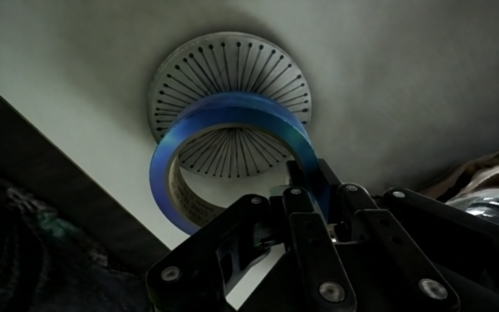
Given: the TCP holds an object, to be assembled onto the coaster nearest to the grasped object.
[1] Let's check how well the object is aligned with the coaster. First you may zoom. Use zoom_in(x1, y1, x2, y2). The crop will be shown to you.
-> zoom_in(90, 22, 380, 312)
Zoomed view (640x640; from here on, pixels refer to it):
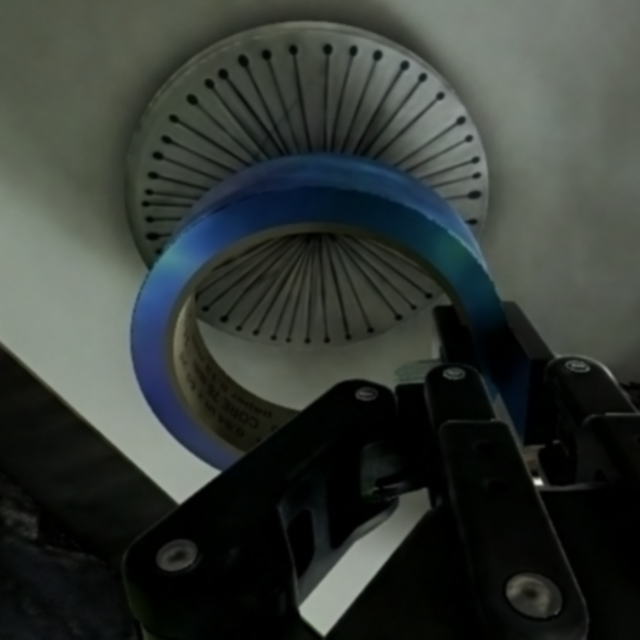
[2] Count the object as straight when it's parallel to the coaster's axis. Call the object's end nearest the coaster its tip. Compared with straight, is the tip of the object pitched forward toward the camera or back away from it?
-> The tip is pitched back away from the camera.
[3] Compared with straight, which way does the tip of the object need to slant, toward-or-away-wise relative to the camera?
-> Toward the camera
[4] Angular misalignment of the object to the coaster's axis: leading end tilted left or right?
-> Right
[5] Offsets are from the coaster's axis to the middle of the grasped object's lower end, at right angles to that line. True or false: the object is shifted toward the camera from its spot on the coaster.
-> False
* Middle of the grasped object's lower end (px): (323, 314)
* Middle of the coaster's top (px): (311, 218)
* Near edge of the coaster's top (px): (295, 26)
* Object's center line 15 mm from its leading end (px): (321, 343)
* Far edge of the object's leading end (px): (331, 437)
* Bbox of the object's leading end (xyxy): [157, 152, 489, 436]
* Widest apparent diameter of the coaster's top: 365 px
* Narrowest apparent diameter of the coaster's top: 322 px
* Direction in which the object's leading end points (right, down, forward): [0.00, -0.51, 0.86]
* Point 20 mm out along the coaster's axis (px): (314, 257)
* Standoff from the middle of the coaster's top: 13.8 mm
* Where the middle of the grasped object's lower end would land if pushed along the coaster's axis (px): (321, 286)
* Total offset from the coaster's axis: 24.4 mm
